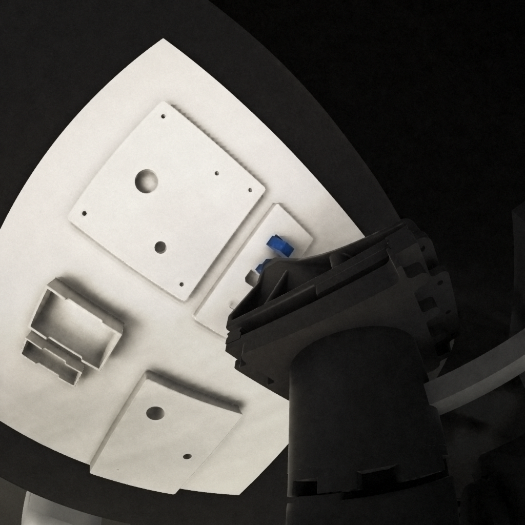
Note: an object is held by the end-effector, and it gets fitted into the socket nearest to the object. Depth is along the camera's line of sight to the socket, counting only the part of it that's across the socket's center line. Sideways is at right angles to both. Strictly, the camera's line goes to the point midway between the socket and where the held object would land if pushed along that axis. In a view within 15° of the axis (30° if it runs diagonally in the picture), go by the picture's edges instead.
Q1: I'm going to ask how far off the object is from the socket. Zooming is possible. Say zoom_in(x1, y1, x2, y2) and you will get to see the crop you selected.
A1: zoom_in(220, 210, 320, 310)
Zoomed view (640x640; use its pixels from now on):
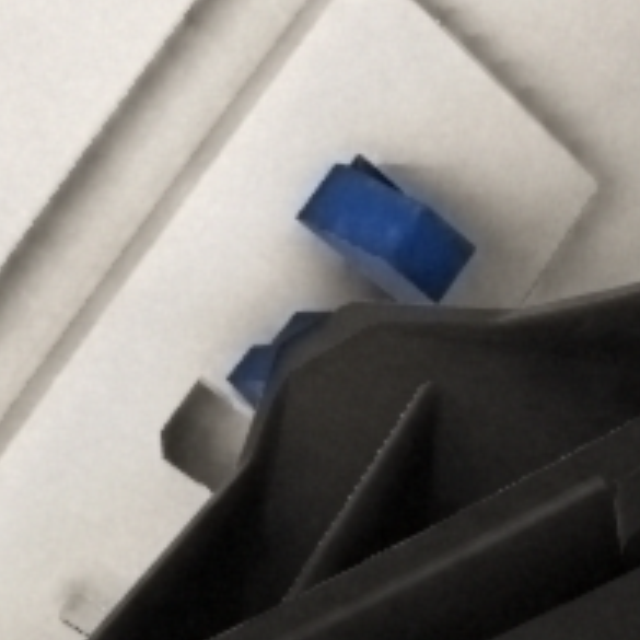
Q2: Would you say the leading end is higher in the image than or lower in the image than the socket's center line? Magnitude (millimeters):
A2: Higher, 9.1 mm
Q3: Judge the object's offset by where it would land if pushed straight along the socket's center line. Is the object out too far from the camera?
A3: Yes
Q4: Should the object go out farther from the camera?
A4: No
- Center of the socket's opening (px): [232, 452]
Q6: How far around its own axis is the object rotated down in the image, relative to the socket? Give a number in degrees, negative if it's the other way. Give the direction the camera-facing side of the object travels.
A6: -10
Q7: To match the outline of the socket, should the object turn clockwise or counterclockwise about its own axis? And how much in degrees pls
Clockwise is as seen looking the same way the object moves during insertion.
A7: Counterclockwise, 10°
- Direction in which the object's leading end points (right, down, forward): [-0.55, 0.00, 0.84]
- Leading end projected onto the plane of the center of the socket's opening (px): [275, 395]
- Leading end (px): [283, 399]
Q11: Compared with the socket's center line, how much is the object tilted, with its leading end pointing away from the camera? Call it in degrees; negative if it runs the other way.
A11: -3
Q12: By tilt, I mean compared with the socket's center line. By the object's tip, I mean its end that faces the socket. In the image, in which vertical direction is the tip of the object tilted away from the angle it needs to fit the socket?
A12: Down
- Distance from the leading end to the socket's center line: 9.3 mm
